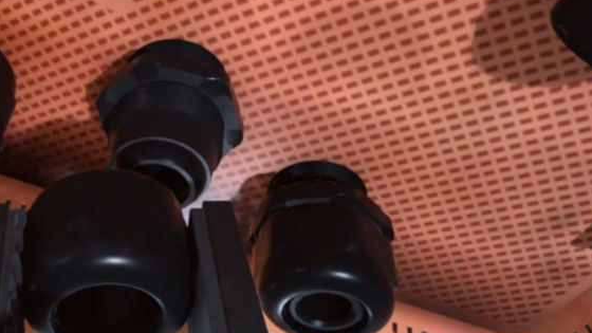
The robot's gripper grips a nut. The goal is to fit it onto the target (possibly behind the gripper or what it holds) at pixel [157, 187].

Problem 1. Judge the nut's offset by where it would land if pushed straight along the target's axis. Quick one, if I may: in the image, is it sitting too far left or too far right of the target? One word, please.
left
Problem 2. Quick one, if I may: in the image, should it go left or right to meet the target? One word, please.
right
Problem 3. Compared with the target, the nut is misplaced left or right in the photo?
Left
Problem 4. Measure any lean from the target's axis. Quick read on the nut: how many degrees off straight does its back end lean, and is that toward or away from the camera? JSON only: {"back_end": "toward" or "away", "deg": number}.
{"back_end": "toward", "deg": 4}
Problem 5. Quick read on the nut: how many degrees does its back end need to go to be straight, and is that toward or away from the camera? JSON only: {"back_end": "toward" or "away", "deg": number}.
{"back_end": "away", "deg": 4}
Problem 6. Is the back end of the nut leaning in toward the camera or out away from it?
toward
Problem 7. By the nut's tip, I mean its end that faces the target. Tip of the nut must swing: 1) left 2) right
2
